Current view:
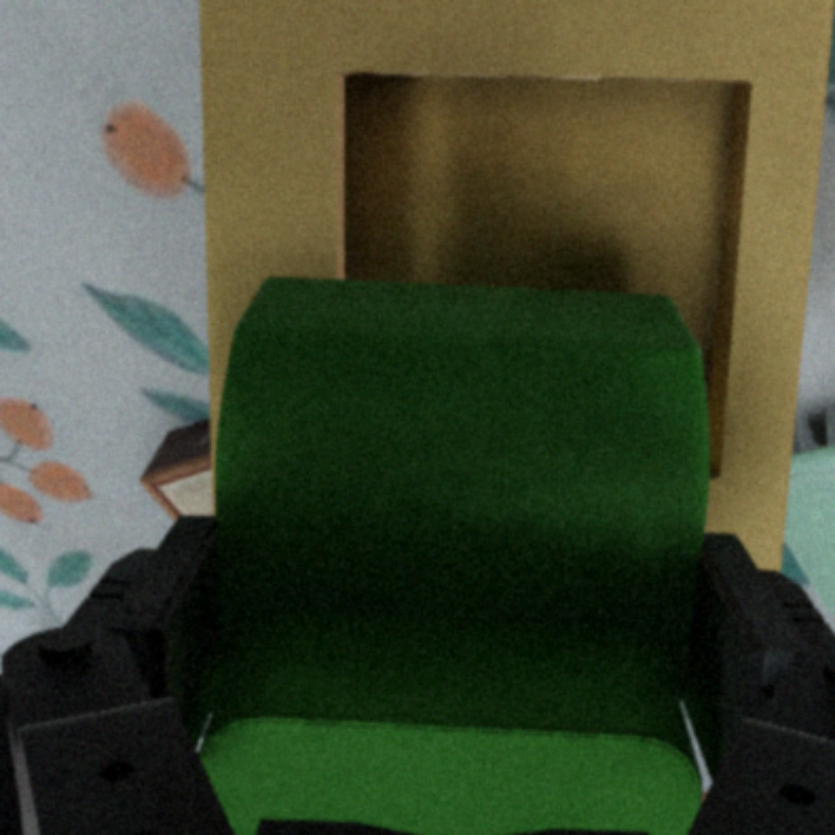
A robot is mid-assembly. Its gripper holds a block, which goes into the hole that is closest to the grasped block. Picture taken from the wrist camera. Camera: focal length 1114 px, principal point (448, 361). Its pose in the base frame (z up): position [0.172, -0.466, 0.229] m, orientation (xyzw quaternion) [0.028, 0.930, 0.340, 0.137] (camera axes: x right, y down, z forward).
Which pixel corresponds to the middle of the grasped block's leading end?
(458, 470)

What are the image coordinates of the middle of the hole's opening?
(535, 283)

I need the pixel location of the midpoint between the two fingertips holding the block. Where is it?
(455, 593)

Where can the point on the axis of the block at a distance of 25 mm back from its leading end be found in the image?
(456, 548)

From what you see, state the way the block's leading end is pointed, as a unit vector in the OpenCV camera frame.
[0.02, -0.34, 0.94]

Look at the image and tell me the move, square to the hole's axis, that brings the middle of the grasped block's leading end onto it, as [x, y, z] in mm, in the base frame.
[-12.8, -23.9, -16.2]

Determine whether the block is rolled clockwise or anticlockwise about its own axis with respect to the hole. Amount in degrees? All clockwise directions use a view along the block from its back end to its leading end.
1° clockwise

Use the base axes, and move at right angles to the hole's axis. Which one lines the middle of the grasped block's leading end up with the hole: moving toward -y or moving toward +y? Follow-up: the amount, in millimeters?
24 mm -y

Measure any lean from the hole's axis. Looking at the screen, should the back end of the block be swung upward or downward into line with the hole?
upward

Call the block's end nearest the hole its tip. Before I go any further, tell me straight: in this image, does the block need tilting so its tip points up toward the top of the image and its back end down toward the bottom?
No

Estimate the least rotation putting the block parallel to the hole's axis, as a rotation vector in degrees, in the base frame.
[7, -1, 1]

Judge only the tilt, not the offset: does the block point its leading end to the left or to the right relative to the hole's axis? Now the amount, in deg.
0°

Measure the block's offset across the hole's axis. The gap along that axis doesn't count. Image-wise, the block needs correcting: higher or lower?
Higher

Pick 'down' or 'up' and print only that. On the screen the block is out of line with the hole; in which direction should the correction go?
up

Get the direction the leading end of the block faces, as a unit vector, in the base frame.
[0.25, 0.33, -0.91]
